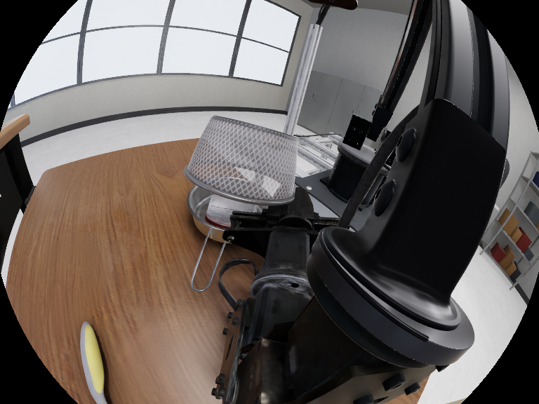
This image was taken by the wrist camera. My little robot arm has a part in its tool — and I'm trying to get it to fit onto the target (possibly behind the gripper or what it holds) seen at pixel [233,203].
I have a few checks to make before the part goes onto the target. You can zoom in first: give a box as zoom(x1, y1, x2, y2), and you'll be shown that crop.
zoom(150, 90, 320, 260)
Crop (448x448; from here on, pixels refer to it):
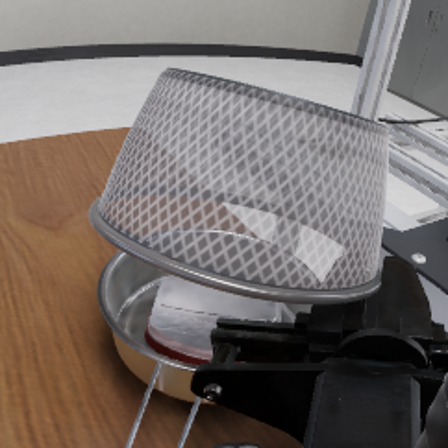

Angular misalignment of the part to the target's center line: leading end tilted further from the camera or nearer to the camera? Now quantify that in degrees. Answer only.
nearer, 15.1°

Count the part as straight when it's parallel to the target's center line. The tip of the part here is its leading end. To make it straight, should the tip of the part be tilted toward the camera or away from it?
The tip should be tilted 15.1° away from the camera.
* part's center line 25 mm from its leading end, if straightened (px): [248, 179]
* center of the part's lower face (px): [238, 239]

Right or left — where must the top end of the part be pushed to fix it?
It must be pushed to the left.

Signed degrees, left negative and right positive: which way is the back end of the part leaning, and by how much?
+5.0°

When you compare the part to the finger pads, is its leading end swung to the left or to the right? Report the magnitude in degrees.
left, 15.3°
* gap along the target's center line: 0.0322 m
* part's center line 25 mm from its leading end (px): [255, 175]
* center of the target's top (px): [219, 297]
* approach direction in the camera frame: [-0.22, 0.78, 0.58]
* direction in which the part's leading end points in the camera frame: [-0.28, 0.90, 0.34]

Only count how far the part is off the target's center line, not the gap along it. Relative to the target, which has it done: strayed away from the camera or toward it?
toward

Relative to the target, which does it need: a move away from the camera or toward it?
away

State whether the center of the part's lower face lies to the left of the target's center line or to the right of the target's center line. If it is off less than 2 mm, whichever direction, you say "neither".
right
